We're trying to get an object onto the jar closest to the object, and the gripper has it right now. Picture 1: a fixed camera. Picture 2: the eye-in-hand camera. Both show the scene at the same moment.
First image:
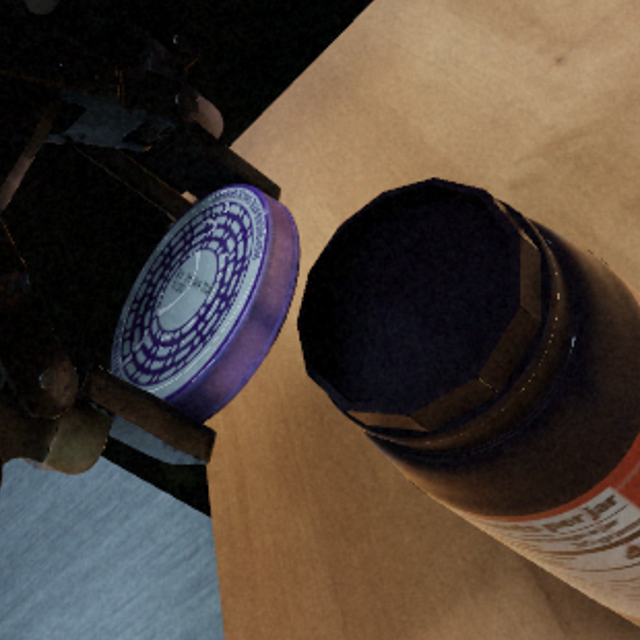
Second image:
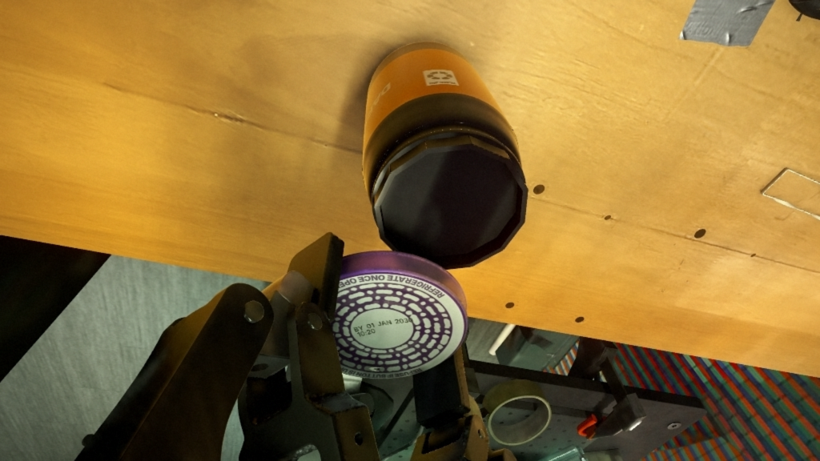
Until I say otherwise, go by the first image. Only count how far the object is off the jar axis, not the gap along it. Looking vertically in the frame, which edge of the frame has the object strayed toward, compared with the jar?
The bottom edge

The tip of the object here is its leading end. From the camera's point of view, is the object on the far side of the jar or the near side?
The far side

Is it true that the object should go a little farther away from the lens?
No

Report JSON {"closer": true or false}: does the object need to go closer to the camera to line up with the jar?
{"closer": true}
